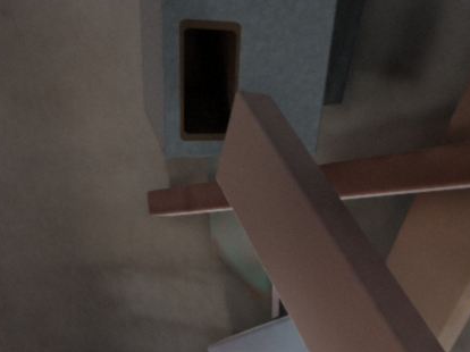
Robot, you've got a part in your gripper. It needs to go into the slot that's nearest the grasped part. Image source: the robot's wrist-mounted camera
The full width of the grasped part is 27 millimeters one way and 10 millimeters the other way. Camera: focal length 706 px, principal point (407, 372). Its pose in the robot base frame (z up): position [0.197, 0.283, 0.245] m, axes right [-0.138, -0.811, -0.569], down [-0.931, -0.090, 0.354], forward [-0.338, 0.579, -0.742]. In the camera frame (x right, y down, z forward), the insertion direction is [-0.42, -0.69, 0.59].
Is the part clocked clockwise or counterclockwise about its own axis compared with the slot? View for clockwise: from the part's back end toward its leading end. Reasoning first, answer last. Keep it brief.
Across its leading end, its midline runs from (225, 136) to (259, 140)
Matched to the slot, that would run from (224, 139) to (260, 138)
So it's rolled about 10° clockwise
Answer: clockwise
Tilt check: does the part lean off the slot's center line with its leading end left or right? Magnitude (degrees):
1 degree left
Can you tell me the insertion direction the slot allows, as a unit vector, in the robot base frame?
[0.50, 0.74, -0.44]
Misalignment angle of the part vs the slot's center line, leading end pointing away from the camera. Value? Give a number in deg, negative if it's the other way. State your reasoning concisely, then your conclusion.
If it were straight, the part would be seen about 32° from end-on
It's seen about 35° from end-on
Its back end leans 35 - 32 = 3° away from the camera, so its leading end points toward the camera
Answer: -3
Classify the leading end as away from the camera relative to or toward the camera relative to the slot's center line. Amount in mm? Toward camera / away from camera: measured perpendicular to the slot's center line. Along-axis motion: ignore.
0.0 mm
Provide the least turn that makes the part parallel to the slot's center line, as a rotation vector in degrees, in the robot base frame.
[-1, 2, 2]
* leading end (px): (242, 138)
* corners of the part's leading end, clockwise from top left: (236, 89), (272, 95), (248, 182), (214, 179)
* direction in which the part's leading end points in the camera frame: [-0.45, -0.71, 0.54]
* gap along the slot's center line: 33.8 mm
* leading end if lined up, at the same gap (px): (241, 139)
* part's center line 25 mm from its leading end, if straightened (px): (270, 187)
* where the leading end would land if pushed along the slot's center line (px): (210, 83)
